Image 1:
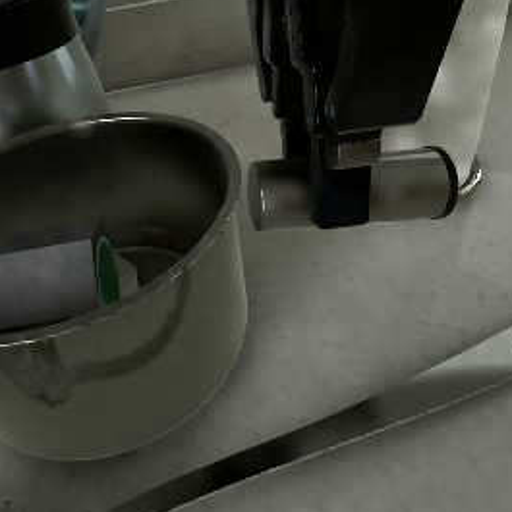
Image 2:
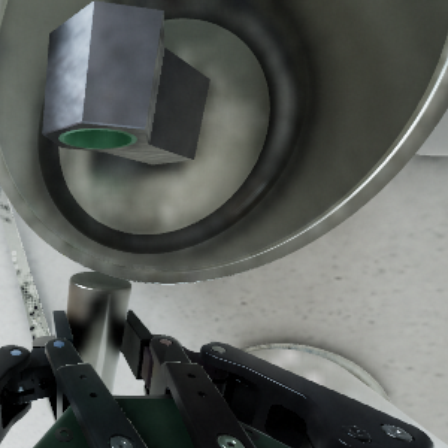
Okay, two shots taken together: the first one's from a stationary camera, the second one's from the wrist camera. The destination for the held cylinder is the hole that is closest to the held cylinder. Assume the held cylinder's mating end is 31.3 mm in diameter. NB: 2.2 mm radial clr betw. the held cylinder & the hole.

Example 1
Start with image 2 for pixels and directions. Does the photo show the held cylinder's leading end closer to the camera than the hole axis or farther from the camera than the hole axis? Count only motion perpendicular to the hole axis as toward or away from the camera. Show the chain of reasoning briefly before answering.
Image 2: leading end at x=100, y=279, hole at x=96, y=140
Image 1: leading end at x=253, y=196, hole at x=109, y=280
Let g be the gap along the axis, d the offset away from image 2's camera, and s the offset to the right in image 2
s ≈ 10.5 mm
In image 2 it looks 62.2 mm out along the axis: 0.97 g + 0.23 d - 0.01 s = 62.2
In image 1 it looks -25.2 mm across the axis (down is positive): 0.77 d - 0.64 s = -25.2
Solving: g = 69.9 mm, d = -24.0 mm
Final answer: closer

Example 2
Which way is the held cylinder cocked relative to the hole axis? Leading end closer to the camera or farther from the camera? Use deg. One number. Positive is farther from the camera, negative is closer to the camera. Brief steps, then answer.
If it were straight, the held cylinder would be seen about 100° from end-on
It's seen about 107° from end-on
Its tail end leans 107 - 100 = 7° farther from the camera, so its leading end points closer to the camera
Final answer: -7
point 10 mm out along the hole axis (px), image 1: x=131, y=276
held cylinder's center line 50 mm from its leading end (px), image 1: x=365, y=188
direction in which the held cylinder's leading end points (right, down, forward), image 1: [-1.00, 0.08, -0.02]
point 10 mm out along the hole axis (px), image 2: x=94, y=160
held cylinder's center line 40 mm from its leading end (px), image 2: x=91, y=347
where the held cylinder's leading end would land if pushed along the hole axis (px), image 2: x=120, y=126
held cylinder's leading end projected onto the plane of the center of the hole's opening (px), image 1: x=97, y=224

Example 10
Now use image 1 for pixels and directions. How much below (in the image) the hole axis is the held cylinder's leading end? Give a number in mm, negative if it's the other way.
-25.6
